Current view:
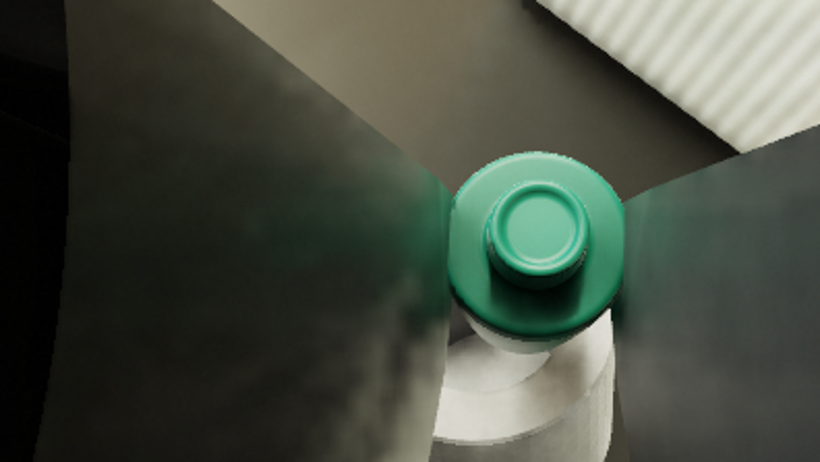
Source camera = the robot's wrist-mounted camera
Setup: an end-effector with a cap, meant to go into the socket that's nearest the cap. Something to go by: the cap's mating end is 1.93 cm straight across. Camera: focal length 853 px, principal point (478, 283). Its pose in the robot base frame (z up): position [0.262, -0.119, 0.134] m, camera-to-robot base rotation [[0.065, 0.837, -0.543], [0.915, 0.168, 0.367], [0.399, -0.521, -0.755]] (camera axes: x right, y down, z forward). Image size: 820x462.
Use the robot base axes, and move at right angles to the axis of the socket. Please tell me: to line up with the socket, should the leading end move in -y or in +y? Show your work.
Move right ≈ -6.5 mm, along [-0.03, 0.88, 0.48]
Move away from the camera ≈ 1.1 mm, along [-0.99, 0.02, -0.10]
y: -6.5 × 0.88 + 1.1 × 0.02 = -5.7 mm
Answer: -y

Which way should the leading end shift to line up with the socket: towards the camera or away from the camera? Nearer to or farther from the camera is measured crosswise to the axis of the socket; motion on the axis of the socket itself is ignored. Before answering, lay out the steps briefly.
Leading end at (525, 288), socket at (480, 322)
Gap along the axis ≈ 7.5 mm
Pushed straight in, it lands at (529, 322)
Its miss has a component of 6.6 px towards the camera
Scale that way ≈ 6.05 px/mm
Offset = 6.6 / 6.05 = 1.1 mm
Answer: away

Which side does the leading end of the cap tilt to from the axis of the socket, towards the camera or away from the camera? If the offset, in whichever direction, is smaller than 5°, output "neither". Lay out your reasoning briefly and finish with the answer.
If it were straight, the cap would be seen about 38° from end-on
It's seen about 12° from end-on
Its rear end leans 38 - 12 = 26° towards the camera, so its leading end points away from the camera
Answer: away

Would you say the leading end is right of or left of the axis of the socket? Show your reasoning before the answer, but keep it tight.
Leading end at (525, 288), socket at (480, 322)
Gap along the axis ≈ 7.5 mm
Pushed straight in, it lands at (529, 322)
Its miss has a component of 48.1 px right
Scale that way ≈ 7.44 px/mm
Offset = 48.1 / 7.44 = 6.5 mm
Answer: right

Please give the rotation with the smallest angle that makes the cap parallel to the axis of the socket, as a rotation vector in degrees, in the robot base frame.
[2, -23, -12]

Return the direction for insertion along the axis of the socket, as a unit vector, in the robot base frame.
[0.10, 0.48, -0.87]

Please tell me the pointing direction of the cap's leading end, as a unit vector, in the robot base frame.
[-0.35, 0.42, -0.84]
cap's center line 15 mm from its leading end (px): (530, 260)
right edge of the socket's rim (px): (561, 311)
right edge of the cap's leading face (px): (592, 280)
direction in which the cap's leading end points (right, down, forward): [0.02, 0.21, 0.98]
